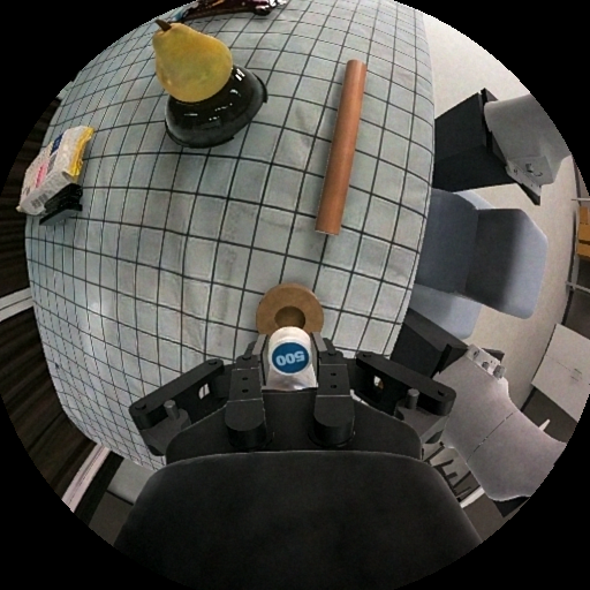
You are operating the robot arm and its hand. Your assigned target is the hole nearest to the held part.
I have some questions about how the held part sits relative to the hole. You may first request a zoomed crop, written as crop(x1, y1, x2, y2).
crop(240, 250, 370, 380)
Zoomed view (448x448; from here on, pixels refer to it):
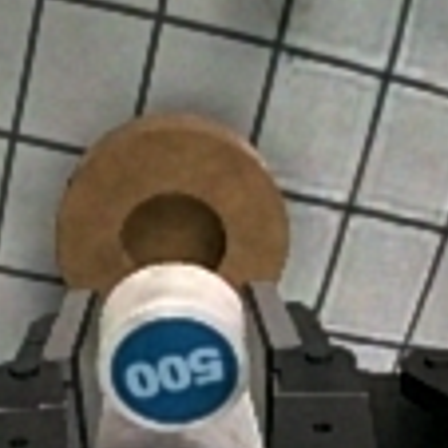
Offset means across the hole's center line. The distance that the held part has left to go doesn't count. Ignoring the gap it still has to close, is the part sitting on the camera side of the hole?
Yes
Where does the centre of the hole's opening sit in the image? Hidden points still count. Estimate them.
[172, 243]
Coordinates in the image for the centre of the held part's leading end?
[173, 330]
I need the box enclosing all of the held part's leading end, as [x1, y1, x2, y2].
[99, 263, 245, 390]
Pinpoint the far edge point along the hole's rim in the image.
[175, 292]
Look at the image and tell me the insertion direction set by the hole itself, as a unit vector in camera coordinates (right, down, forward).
[-0.05, -0.26, 0.96]
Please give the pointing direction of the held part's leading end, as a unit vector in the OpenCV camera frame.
[-0.04, -0.27, 0.96]
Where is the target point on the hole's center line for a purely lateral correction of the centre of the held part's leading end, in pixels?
[181, 363]
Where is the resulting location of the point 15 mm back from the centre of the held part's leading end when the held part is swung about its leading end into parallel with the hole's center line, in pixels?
[175, 367]
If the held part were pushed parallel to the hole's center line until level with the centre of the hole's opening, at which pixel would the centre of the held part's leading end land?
[166, 217]
